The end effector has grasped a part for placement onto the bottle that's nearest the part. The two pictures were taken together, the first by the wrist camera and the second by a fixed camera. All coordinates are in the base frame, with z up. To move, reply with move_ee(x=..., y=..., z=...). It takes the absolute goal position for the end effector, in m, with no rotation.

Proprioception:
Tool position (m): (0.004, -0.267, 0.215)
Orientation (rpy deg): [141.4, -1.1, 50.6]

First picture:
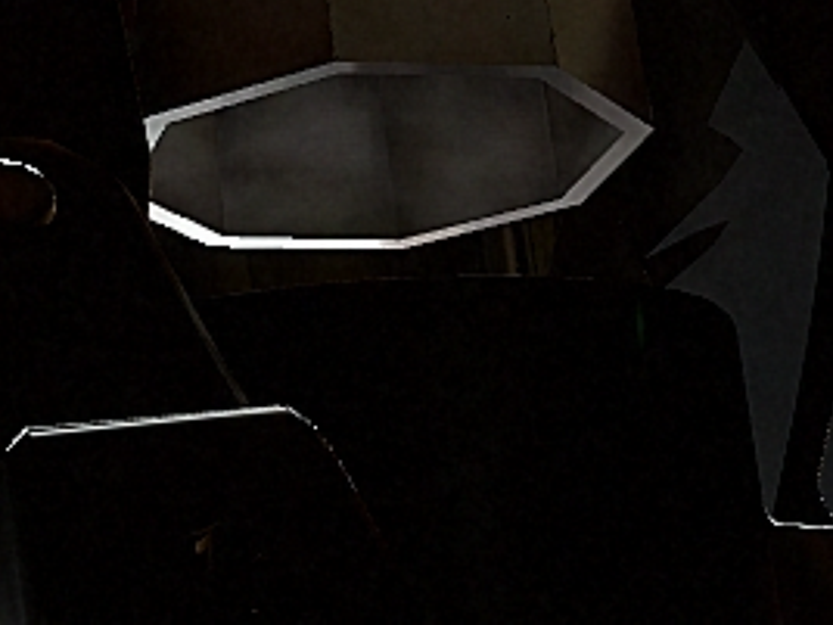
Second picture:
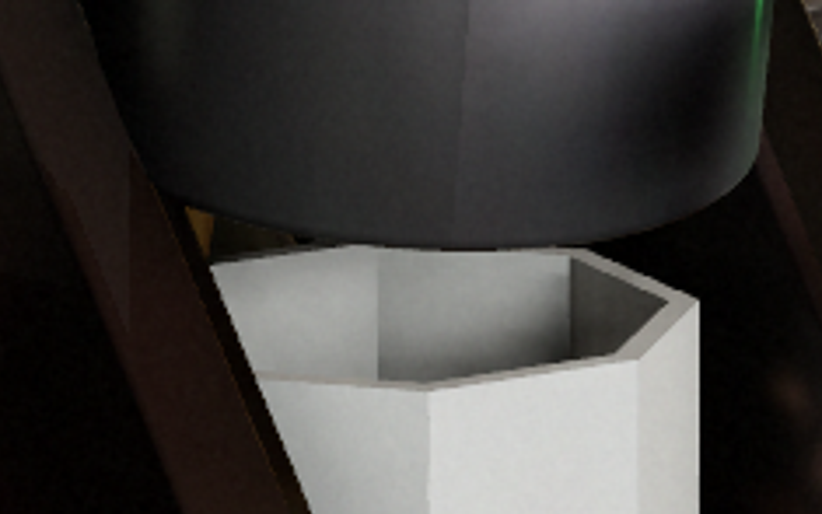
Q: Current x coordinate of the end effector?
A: 0.004 m
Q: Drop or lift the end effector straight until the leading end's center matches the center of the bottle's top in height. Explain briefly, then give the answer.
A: Now at (0.004, -0.267, 0.215)
Move by (0.000, 0.000, -0.009)
x: 0.004 + 0.000 = 0.004
y: -0.267 + 0.000 = -0.267
z: 0.215 - 0.009 = 0.206
Answer: move_ee(x=0.004, y=-0.267, z=0.206)
